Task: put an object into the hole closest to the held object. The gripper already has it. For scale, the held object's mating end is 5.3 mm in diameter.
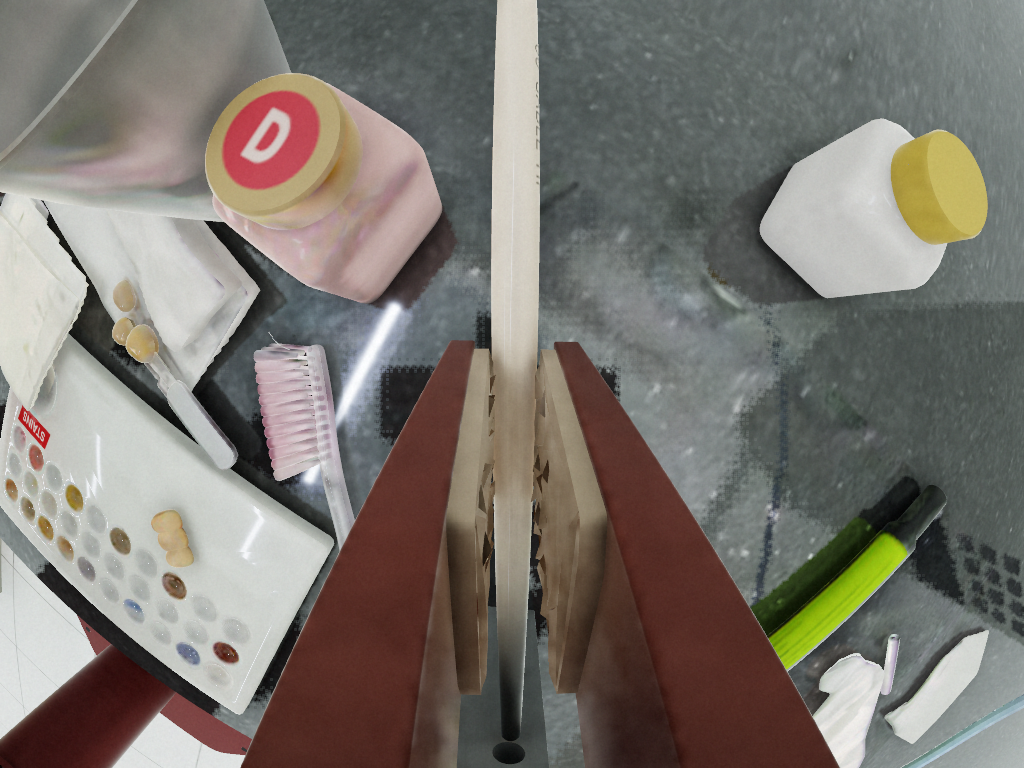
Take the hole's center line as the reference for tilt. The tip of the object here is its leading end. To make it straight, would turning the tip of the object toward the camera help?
Yes

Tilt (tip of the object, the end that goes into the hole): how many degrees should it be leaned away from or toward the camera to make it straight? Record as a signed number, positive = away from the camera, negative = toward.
-9°

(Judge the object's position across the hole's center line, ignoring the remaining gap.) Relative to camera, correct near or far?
Near

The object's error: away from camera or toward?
Away from the camera.
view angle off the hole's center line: 43°
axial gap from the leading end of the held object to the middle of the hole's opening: 0 mm
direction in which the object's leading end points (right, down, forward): [-0.01, 0.97, 0.23]
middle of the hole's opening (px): (508,752)
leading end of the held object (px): (510,737)
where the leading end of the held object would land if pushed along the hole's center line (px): (510,738)

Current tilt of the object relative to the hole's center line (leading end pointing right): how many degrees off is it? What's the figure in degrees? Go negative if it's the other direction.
4
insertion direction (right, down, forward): [-0.10, 0.99, 0.08]
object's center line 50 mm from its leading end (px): (512,553)
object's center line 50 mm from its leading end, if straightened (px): (539,534)
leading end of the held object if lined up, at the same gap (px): (508,751)
